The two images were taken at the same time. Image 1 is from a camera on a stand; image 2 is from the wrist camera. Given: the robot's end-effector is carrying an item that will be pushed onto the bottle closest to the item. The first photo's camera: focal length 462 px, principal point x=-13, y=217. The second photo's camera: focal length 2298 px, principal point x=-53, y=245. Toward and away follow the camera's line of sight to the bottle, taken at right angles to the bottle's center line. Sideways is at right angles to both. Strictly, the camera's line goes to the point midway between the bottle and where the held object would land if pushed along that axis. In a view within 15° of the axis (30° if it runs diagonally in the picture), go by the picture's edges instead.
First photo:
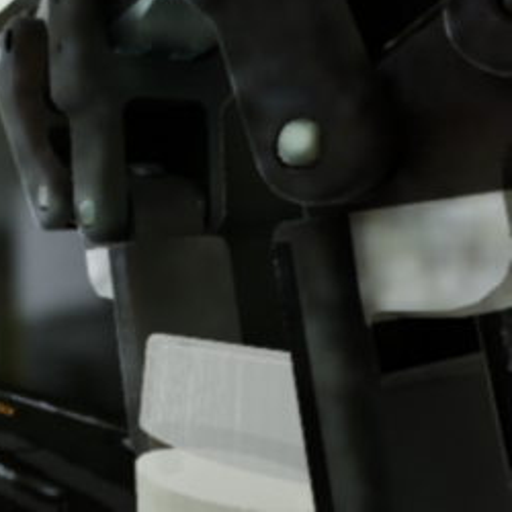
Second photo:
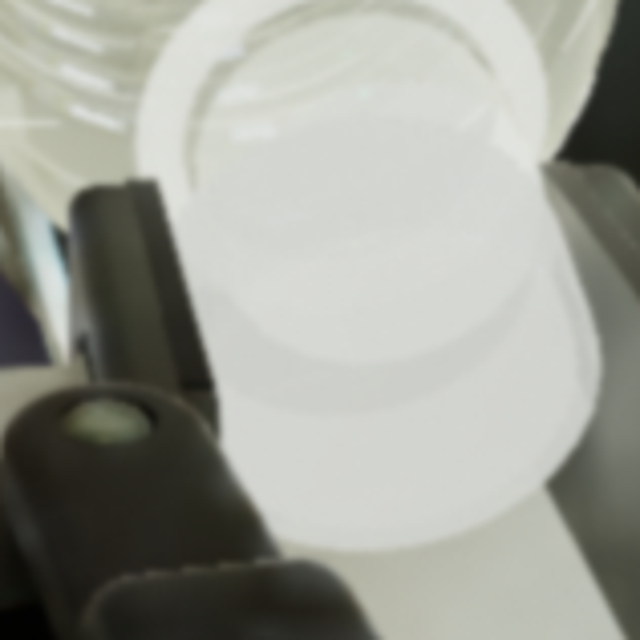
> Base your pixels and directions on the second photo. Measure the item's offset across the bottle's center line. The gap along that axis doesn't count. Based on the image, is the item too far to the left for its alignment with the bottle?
Yes

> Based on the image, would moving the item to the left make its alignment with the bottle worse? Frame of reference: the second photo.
Yes

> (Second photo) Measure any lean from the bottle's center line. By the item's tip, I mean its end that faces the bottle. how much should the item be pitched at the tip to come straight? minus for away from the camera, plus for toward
-5.4°

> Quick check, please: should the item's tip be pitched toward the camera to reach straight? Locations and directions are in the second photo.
No

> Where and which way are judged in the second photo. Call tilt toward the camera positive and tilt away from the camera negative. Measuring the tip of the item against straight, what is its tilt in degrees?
+5.4°

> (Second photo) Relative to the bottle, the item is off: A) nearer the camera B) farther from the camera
B

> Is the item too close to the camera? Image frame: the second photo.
No.

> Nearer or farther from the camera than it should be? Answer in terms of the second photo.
farther

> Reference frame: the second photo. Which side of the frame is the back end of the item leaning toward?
Left

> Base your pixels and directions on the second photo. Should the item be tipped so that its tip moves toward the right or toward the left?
Its tip should move toward the left.

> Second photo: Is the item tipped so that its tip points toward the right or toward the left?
Its tip points toward the right.
